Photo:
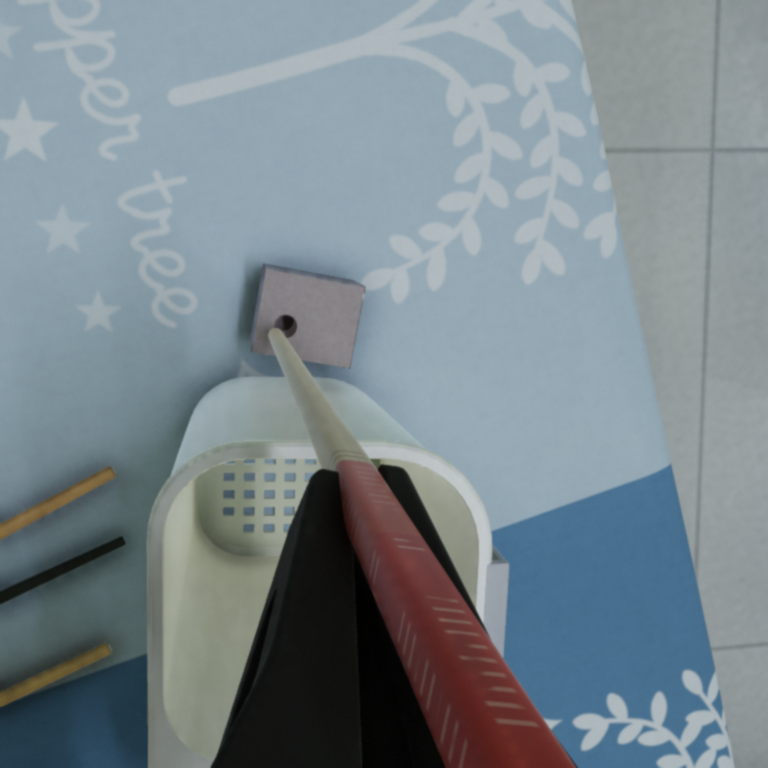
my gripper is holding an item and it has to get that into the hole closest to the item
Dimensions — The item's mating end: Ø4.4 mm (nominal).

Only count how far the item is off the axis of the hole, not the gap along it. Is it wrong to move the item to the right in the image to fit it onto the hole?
No
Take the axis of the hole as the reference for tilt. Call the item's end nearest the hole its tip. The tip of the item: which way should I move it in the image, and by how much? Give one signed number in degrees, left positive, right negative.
-2°
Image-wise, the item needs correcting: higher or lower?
Higher
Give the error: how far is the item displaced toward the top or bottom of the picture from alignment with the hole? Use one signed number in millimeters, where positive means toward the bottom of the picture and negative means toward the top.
+1 mm
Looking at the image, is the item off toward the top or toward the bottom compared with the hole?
It's off toward the bottom of the image.
